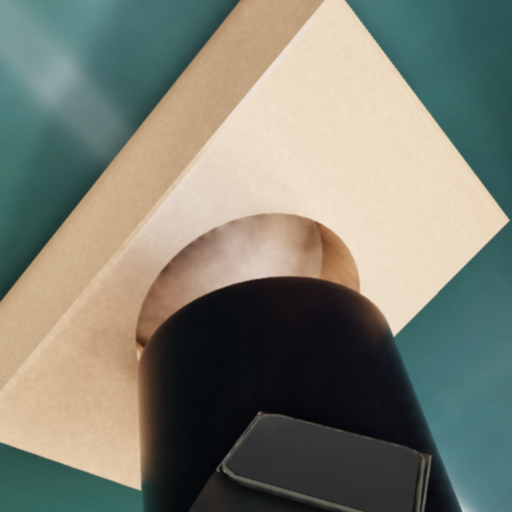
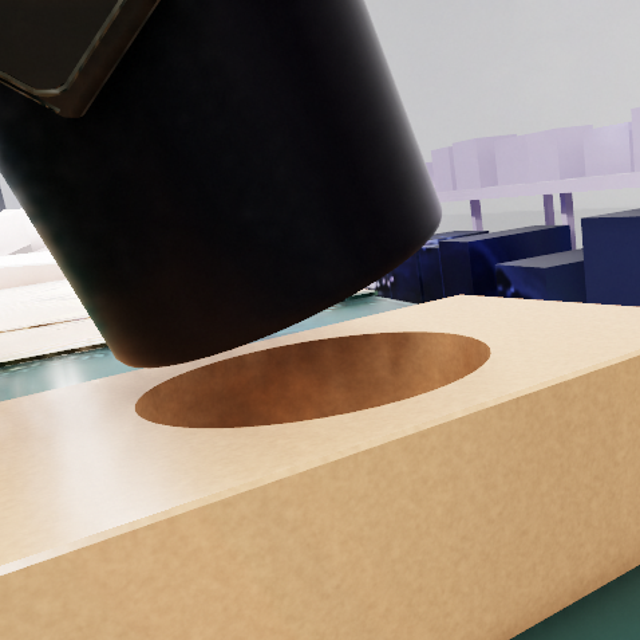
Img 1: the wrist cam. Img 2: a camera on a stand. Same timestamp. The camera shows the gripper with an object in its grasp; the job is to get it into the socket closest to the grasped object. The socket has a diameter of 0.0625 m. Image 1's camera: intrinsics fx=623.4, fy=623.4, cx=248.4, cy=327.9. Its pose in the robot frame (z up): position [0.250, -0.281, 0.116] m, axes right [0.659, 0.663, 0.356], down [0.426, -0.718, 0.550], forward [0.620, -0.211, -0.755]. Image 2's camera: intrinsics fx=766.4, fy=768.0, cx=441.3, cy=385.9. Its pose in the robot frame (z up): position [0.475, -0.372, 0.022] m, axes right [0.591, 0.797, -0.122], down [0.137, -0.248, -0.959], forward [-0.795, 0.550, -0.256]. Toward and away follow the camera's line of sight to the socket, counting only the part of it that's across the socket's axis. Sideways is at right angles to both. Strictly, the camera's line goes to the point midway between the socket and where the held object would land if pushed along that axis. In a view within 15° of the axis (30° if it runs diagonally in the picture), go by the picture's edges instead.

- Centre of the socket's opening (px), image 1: (253, 323)
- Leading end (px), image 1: (265, 366)
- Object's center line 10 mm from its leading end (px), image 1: (272, 400)
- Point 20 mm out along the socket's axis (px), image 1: (284, 369)
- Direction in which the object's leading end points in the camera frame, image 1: [-0.15, -0.75, 0.65]
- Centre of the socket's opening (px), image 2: (317, 370)
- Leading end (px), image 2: (281, 276)
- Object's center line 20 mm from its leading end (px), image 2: (227, 167)
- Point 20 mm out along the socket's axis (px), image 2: (298, 259)
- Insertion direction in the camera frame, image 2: [0.12, 0.96, 0.26]
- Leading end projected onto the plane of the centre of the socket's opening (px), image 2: (298, 372)
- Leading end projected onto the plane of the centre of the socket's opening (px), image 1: (240, 326)

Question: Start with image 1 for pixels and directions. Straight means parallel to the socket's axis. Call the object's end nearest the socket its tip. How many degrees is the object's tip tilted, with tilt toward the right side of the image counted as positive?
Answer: 16°

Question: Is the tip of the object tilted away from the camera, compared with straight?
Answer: No

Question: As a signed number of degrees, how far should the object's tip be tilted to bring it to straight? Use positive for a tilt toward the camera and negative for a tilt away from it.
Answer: -7°

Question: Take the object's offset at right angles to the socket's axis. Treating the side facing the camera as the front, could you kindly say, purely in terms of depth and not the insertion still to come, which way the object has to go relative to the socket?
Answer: Toward the back

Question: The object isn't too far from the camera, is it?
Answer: No, it isn't.

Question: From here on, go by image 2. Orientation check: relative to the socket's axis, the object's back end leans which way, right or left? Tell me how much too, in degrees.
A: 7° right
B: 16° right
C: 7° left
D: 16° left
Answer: D
